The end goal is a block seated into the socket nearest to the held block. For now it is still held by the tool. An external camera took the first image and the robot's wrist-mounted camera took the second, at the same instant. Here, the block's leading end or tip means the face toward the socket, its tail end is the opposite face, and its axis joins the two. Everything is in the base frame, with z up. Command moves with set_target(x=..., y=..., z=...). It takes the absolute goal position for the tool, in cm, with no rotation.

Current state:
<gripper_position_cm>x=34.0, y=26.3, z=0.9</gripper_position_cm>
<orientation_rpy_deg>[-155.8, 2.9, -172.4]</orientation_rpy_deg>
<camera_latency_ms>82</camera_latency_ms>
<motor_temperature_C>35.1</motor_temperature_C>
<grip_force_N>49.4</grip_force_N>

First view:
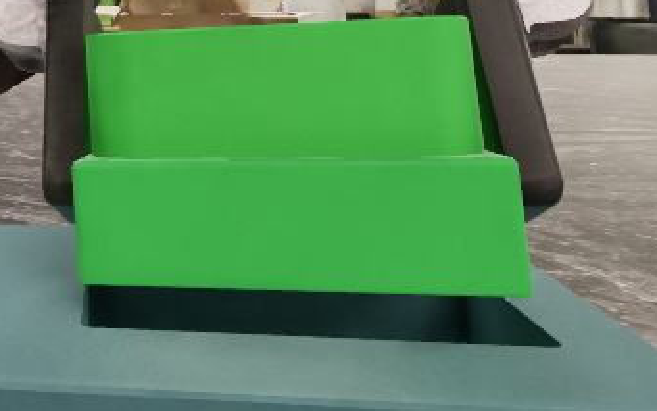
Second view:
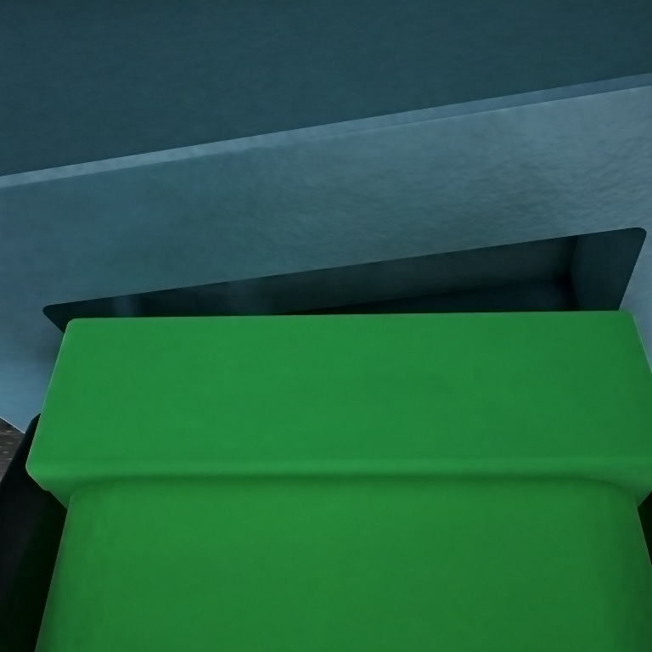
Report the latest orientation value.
[-155.8, 2.9, -172.4]
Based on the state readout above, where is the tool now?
x=34.0, y=26.3, z=0.9
